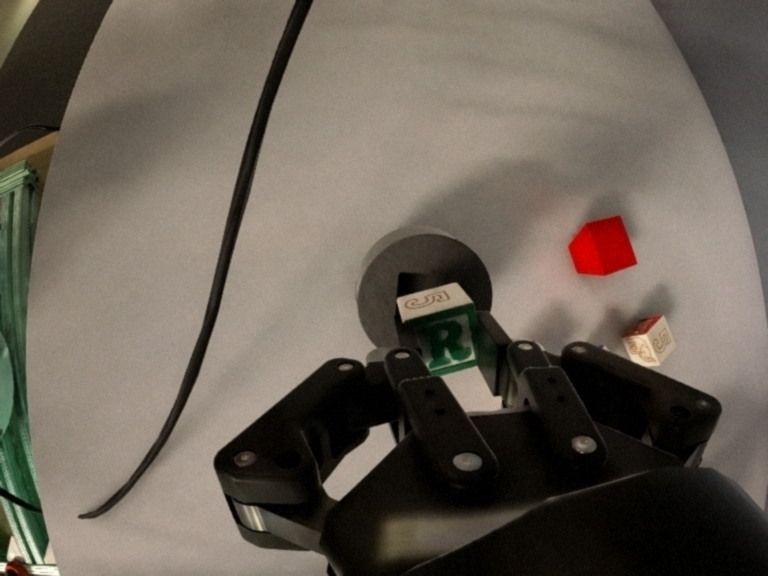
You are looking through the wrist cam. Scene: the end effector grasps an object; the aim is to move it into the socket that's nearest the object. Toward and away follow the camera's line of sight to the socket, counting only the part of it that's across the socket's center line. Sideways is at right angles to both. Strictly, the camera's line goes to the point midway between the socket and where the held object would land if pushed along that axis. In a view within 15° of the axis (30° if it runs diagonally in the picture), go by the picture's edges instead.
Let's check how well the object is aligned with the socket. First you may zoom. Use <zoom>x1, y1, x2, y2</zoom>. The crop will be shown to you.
<zoom>360, 250, 480, 370</zoom>
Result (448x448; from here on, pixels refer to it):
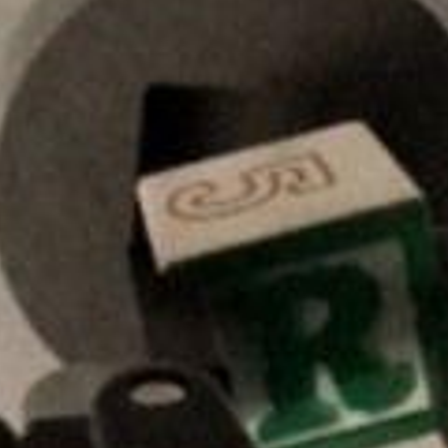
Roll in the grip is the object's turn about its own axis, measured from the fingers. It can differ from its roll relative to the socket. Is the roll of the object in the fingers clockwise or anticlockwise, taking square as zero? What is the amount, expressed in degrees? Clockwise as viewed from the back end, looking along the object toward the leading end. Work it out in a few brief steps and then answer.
Across its leading end, its midline runs from (161, 283) to (385, 223)
Square in the fingers, that would run from (157, 260) to (387, 247)
So it's rolled about 13° anticlockwise
So: 13 degrees anticlockwise
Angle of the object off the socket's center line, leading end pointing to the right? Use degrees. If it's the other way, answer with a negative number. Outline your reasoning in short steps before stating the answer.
Leading end at (273, 253)
30 mm back along its center line: (316, 348)
If it were straight, that would be at (321, 347)
The difference has a component of 5.4 px to the left
At about 8.97 px/mm, that's 5.4 / 8.97 = 0.6 mm
Its back end leans asin(0.6 / 30) = 1° that way, so its leading end points to the right
So: 1
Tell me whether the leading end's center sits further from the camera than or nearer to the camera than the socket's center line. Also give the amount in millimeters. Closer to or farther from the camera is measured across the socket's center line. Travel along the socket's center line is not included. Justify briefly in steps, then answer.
Leading end at (273, 253), socket at (249, 198)
Gap along the axis ≈ 13.3 mm
Pushed straight in, it lands at (256, 220)
Its miss has a component of 22.7 px further from the camera
Scale that way ≈ 6.73 px/mm
Offset = 22.7 / 6.73 = 3.4 mm
So: 3.4 mm further
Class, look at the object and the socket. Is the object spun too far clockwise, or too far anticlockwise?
anticlockwise
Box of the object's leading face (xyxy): [133, 117, 405, 383]
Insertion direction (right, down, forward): [-0.06, -0.28, 0.96]
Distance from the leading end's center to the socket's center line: 3.4 mm
